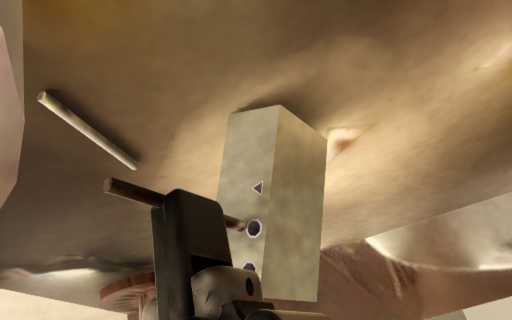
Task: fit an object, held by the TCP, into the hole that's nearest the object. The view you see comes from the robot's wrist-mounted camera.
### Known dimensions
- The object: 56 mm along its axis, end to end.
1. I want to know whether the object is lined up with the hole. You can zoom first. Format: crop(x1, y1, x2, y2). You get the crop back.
crop(190, 190, 290, 290)
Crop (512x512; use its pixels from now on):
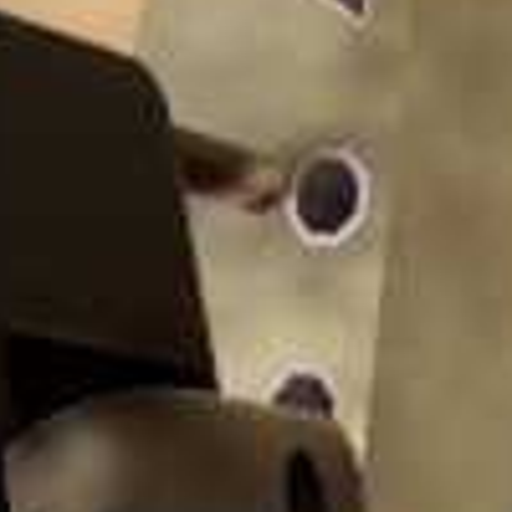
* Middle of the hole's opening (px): (327, 196)
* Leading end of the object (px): (261, 185)
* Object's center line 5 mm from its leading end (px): (215, 170)
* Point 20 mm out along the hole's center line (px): (140, 141)
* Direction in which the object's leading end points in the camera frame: [0.61, 0.32, 0.72]
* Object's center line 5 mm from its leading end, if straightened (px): (217, 172)
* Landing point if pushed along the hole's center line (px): (274, 188)
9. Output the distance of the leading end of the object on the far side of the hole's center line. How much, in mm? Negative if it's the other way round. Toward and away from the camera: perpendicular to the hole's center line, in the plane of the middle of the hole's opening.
+4.9
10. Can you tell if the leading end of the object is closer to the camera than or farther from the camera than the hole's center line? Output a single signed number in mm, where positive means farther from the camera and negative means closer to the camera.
+4.9
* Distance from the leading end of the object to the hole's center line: 4.9 mm
